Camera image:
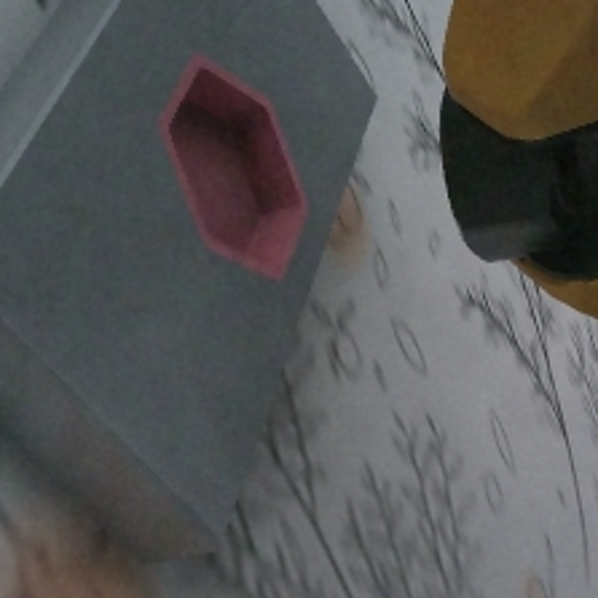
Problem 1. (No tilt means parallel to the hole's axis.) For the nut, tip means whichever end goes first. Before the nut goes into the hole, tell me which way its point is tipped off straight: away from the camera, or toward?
Toward
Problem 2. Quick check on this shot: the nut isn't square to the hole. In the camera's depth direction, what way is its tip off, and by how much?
Toward the camera, 9°
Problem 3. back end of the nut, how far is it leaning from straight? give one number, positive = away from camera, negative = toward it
+9°
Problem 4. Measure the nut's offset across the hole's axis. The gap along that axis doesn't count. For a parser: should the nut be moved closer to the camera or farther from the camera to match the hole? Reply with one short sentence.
It should be moved farther from the camera.
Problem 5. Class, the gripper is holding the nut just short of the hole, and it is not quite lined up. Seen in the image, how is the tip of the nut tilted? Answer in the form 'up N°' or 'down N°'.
up 9°
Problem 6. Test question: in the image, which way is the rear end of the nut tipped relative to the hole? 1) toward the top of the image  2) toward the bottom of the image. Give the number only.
2
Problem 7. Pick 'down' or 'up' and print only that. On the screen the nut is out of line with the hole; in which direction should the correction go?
up
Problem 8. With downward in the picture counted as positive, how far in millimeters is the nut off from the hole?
+7.2 mm
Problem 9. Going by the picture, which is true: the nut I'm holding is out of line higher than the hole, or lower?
lower
